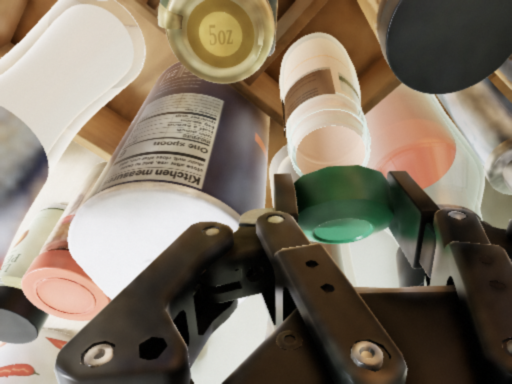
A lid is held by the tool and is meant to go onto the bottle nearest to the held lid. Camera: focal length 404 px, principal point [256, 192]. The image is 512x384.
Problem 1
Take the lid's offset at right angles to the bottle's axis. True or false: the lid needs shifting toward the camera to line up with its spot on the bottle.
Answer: True

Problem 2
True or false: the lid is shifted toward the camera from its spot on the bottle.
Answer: False

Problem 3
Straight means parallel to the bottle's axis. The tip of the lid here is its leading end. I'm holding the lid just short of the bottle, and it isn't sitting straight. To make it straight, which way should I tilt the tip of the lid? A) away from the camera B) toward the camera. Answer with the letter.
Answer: A
